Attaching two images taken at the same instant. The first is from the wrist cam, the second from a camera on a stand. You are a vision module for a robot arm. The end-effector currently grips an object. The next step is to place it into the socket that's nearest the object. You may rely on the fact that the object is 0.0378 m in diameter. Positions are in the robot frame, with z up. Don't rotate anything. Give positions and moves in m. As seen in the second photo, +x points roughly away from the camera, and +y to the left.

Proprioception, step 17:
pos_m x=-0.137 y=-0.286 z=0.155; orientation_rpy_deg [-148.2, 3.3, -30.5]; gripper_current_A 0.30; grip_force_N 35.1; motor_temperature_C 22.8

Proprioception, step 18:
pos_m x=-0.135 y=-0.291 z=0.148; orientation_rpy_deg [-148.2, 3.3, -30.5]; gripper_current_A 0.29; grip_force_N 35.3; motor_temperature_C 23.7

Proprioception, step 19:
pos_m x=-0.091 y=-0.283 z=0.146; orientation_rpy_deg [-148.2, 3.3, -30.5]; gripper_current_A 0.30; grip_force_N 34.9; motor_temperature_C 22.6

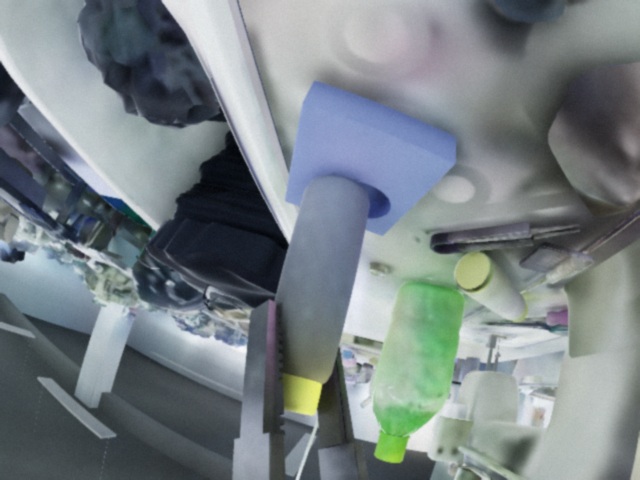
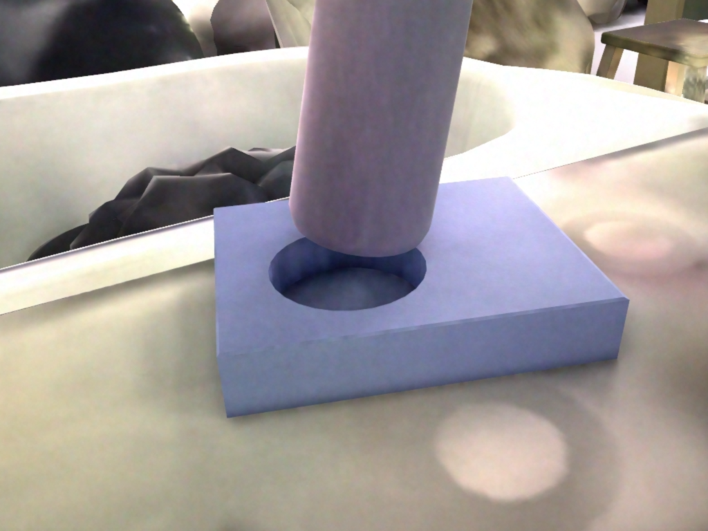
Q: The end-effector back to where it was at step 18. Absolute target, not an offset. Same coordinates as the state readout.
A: x=-0.135 y=-0.291 z=0.148
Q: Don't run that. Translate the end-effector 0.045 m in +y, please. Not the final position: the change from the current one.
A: x=0.000 y=0.045 z=0.000
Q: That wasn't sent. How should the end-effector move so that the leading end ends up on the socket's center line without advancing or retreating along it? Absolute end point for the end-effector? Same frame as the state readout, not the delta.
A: x=-0.104 y=-0.278 z=0.146
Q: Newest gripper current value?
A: 0.30 A
